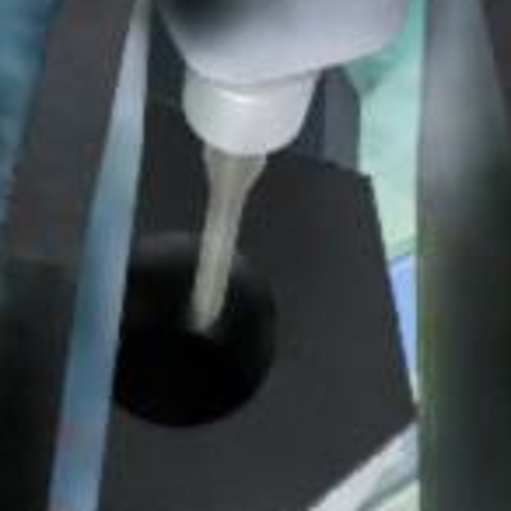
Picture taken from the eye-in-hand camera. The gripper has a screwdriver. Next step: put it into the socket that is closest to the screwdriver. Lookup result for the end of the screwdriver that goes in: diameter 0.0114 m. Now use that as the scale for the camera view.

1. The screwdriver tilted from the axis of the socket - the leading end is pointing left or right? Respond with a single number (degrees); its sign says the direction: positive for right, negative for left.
-4
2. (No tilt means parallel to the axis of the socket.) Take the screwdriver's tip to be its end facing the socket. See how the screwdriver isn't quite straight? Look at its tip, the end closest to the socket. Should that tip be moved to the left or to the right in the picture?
Right
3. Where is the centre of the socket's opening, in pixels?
[179, 328]
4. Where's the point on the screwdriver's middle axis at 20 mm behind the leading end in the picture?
[234, 157]
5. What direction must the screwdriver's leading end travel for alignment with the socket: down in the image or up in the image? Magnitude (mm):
0.8 mm up
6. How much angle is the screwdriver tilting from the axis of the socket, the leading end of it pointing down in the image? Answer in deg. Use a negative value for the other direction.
19
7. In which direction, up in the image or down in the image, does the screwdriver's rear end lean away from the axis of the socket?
up
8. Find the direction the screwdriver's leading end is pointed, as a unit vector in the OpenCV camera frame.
[-0.06, 0.60, 0.80]
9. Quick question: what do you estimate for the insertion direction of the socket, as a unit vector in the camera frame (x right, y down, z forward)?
[0.01, 0.30, 0.95]
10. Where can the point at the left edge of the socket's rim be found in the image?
[80, 328]
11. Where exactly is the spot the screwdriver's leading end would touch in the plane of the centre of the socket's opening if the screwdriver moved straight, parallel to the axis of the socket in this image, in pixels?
[201, 339]
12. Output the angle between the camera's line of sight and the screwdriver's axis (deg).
31
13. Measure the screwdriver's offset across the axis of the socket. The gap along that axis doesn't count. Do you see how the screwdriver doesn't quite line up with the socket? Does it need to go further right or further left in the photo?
It needs to go further left.
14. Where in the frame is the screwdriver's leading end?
[204, 320]
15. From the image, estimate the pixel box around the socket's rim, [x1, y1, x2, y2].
[81, 232, 278, 426]
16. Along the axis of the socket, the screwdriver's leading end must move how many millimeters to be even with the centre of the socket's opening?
Can't tell exactly from nearly end-on: roughly 0 to 19 mm. A side view would help.
